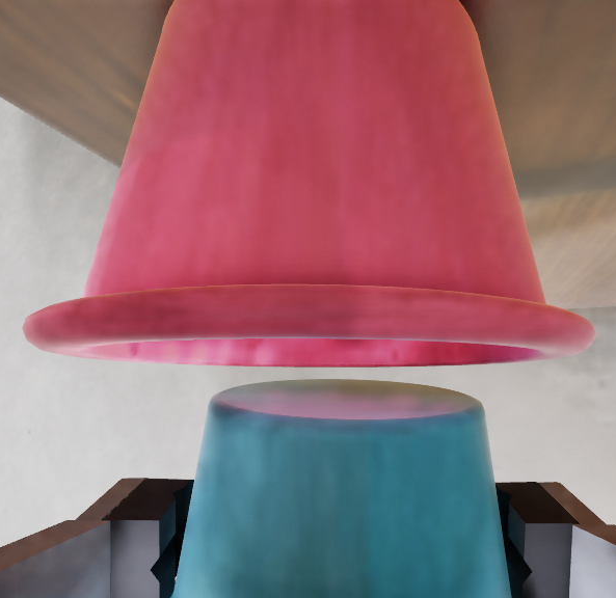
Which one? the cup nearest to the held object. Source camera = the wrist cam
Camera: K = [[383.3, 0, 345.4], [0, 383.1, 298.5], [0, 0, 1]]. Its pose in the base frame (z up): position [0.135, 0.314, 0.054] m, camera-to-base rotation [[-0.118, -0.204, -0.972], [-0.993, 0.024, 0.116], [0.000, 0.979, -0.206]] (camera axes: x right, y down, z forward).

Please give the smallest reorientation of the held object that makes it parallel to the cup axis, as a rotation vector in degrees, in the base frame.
[2, 6, 0]
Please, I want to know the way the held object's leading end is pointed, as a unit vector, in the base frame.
[0.11, -0.03, -0.99]
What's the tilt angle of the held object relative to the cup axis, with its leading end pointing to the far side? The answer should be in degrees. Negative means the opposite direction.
-6
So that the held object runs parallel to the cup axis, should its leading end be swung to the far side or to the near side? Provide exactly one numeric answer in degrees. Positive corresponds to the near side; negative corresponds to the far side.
-6
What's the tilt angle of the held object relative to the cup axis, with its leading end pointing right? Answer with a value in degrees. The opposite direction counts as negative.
+1
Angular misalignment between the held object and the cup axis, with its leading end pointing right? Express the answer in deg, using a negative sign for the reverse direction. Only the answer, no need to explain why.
+1
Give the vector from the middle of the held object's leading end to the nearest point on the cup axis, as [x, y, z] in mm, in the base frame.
[27.1, 0.7, 0.0]
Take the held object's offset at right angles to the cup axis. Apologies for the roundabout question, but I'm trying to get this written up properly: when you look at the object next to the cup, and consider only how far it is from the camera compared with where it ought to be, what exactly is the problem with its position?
It's too far from the camera
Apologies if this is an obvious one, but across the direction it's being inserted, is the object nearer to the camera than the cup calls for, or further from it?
further
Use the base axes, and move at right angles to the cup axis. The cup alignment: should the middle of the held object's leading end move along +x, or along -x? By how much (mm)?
27 mm +x
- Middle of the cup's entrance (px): (321, 359)
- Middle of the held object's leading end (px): (346, 392)
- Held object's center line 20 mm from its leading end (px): (344, 488)
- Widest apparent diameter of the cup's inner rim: 451 px
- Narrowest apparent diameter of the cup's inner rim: 27 px
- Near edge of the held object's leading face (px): (351, 422)
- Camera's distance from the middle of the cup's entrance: 5.9 cm
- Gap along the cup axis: 6 mm
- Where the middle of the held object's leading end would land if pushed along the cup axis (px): (346, 365)
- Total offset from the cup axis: 27 mm
